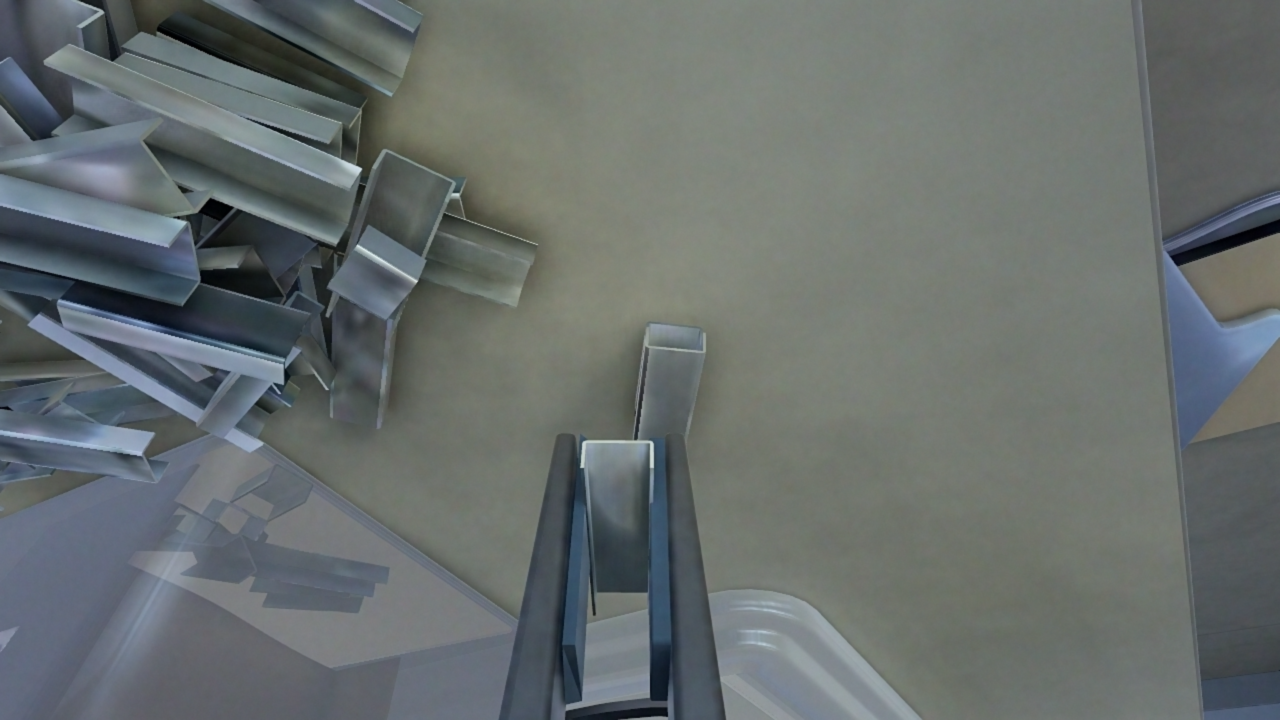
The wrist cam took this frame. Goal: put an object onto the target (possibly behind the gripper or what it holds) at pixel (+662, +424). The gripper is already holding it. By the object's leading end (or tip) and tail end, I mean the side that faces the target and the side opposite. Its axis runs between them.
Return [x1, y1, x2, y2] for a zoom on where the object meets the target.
[500, 330, 870, 700]
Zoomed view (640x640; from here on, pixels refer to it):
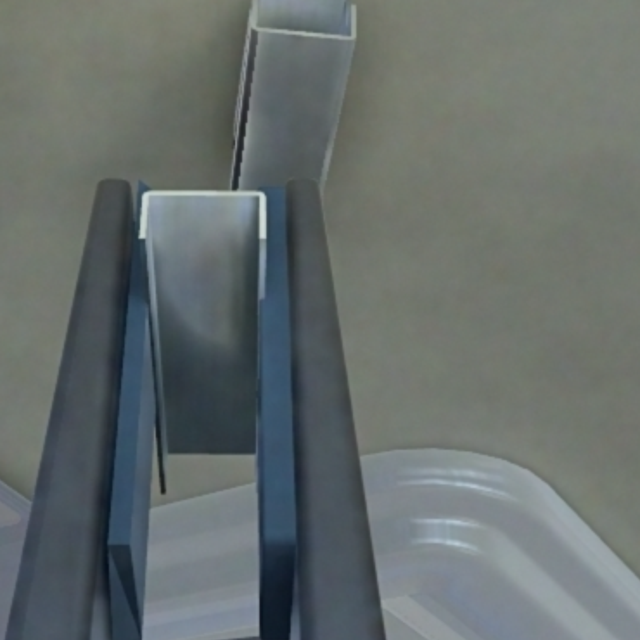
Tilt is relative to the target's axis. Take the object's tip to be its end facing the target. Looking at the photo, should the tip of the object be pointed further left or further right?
It should be pointed further right.
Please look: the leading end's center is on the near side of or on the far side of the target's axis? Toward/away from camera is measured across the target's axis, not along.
Near side
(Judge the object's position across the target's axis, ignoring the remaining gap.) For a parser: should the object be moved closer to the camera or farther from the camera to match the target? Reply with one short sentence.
It should be moved farther from the camera.
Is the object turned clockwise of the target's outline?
No.
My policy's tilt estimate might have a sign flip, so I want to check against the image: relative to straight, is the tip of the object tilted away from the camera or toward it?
The tip is tilted away from the camera.
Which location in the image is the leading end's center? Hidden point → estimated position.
(208, 335)
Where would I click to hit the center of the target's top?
(281, 163)
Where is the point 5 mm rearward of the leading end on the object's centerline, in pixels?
(207, 372)
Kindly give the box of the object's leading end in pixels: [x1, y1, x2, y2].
[142, 190, 265, 450]
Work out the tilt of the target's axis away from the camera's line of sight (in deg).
51 degrees
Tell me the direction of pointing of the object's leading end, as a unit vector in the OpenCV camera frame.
[0.00, -0.67, 0.74]
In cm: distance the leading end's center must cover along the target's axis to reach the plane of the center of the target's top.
2.8 cm
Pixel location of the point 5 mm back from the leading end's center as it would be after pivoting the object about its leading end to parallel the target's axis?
(204, 374)
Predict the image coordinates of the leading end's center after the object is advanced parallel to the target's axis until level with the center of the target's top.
(224, 152)
